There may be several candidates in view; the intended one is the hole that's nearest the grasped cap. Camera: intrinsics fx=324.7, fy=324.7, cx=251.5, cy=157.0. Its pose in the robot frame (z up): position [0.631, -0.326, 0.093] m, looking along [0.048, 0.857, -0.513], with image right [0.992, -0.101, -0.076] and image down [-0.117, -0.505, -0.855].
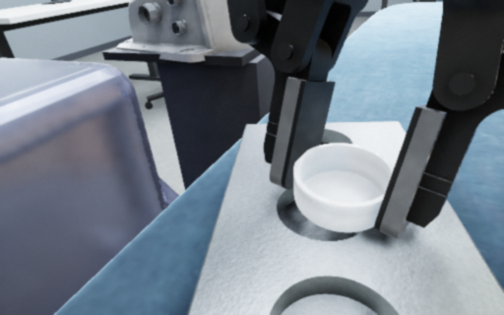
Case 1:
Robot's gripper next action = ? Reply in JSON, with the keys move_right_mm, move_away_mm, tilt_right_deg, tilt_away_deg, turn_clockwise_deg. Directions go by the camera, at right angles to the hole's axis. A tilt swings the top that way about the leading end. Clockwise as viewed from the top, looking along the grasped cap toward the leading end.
{"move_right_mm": -5.6, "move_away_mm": -0.2, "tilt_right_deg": -2, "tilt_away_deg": 5, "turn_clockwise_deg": 0}
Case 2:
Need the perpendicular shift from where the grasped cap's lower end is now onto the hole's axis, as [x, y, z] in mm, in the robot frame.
[-5.3, 1.7, 0.0]
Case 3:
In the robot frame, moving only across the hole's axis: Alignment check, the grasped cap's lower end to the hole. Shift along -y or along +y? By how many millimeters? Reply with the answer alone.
1.7 mm +y
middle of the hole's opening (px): (323, 206)
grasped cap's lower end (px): (340, 200)
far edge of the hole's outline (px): (325, 179)
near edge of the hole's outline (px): (320, 240)
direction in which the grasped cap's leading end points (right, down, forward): [0.07, 0.80, 0.59]
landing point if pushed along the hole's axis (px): (339, 207)
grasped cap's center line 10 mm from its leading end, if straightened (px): (342, 176)
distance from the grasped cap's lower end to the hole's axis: 5.6 mm
